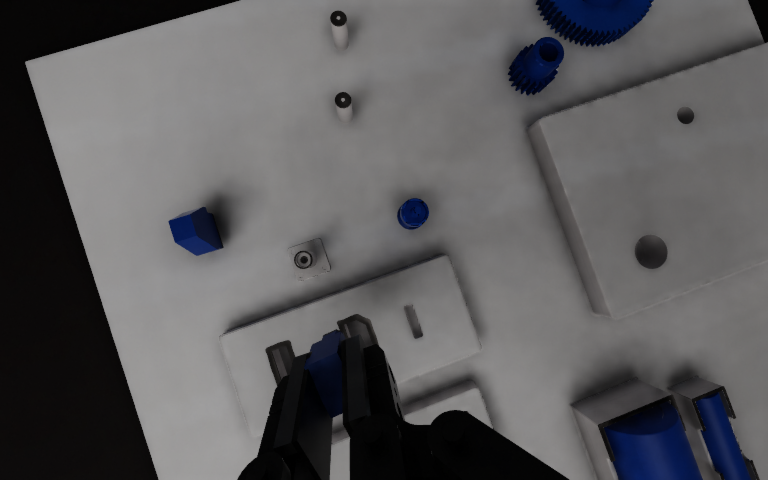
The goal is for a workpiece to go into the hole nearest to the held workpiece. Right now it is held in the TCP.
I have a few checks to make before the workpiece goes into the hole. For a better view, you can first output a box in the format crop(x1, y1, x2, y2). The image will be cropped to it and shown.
crop(280, 270, 420, 410)
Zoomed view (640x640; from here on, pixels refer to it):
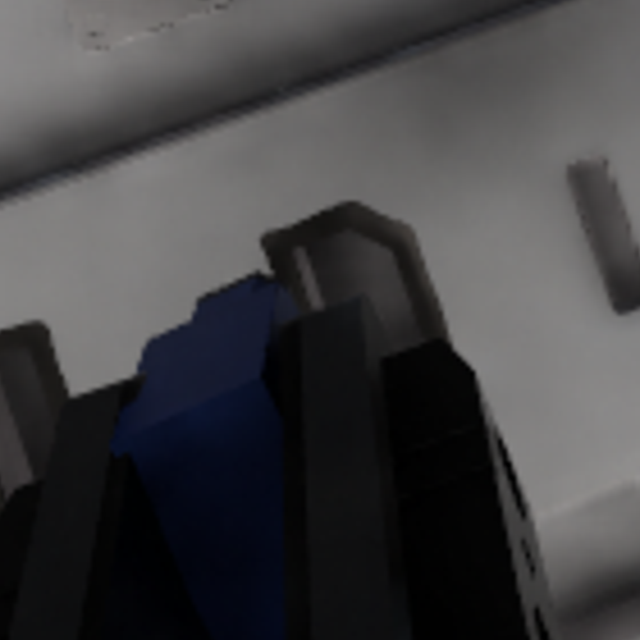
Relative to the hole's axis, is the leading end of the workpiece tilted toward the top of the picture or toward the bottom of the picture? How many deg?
Up, 12°
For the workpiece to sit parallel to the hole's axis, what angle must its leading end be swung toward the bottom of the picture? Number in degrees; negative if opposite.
+12
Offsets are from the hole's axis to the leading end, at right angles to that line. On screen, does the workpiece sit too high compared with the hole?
Yes
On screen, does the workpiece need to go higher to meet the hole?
No
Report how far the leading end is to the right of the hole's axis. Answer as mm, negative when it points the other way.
-7.6
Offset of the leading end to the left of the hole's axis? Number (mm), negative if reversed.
+7.6
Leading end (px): (276, 357)
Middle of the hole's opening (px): (364, 319)
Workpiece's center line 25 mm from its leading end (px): (248, 519)
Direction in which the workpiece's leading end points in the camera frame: [-0.05, -0.15, 0.99]
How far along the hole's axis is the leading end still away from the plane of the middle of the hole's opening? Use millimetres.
Unclear when looking along the axis: probably 8 to 25 mm. A side view would settle it.
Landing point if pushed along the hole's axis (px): (292, 301)
